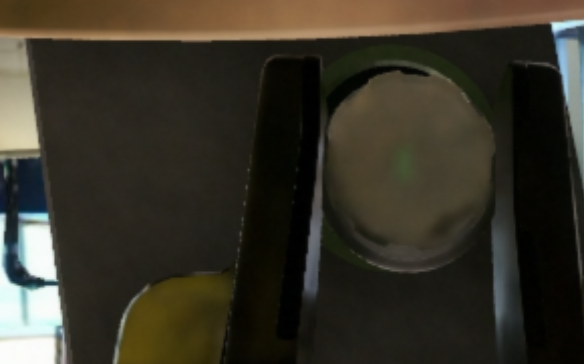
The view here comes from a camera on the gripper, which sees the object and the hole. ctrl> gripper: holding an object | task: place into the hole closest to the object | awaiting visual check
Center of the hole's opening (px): (393, 157)
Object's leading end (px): (408, 174)
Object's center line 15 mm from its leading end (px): (408, 167)
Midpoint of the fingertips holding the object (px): (408, 89)
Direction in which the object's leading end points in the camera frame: [0.01, 0.22, 0.97]
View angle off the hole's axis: 2 degrees
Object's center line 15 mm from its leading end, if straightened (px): (409, 181)
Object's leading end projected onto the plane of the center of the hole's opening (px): (407, 171)
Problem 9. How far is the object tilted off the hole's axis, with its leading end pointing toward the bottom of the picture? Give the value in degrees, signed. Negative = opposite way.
6
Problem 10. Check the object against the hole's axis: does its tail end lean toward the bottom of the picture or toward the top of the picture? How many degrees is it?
Up, 6 degrees
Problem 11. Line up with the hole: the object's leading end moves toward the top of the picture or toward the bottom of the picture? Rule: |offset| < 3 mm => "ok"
ok
